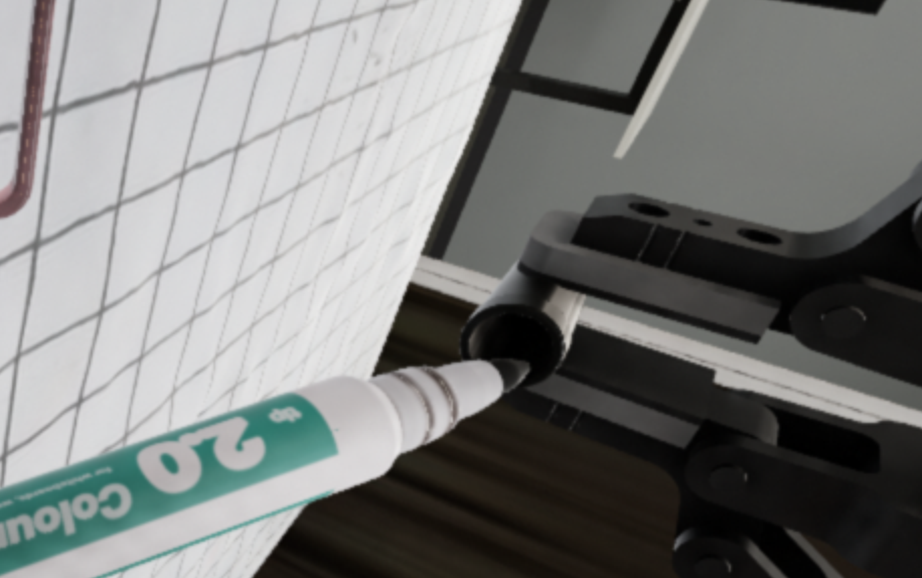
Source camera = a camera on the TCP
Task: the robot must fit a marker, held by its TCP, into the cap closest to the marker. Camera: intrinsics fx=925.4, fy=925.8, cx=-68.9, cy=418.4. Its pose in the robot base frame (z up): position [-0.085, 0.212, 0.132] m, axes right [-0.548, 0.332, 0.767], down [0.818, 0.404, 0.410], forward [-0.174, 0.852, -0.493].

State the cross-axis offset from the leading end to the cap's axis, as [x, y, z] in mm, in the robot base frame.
[4.2, 5.6, -3.7]
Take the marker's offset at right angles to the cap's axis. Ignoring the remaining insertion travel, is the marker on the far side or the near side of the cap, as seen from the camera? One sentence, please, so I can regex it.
It is on the near side.
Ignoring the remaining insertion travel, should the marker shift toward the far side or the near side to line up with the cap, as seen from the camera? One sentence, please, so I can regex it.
It should shift toward the far side.
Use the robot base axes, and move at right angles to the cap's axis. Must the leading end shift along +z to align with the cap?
No
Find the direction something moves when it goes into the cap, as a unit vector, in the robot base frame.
[-0.81, 0.59, -0.01]
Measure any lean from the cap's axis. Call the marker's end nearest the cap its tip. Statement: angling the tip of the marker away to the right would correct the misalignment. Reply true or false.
false
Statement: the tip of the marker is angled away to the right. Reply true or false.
true
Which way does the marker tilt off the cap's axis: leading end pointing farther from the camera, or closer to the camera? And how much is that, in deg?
13 degrees closer
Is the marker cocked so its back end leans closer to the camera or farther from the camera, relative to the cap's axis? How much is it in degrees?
13 degrees farther
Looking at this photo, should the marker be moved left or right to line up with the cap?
It should be moved left.
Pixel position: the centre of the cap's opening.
(509, 348)
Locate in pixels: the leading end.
(526, 366)
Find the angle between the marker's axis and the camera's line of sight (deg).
47
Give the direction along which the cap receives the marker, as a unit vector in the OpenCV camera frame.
[0.63, -0.43, 0.65]
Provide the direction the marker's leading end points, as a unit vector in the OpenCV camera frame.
[0.93, -0.30, 0.20]
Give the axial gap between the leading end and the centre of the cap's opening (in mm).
19.4
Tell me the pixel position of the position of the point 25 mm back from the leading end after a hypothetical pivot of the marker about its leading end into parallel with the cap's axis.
(487, 437)
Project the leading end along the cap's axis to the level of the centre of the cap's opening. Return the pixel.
(550, 321)
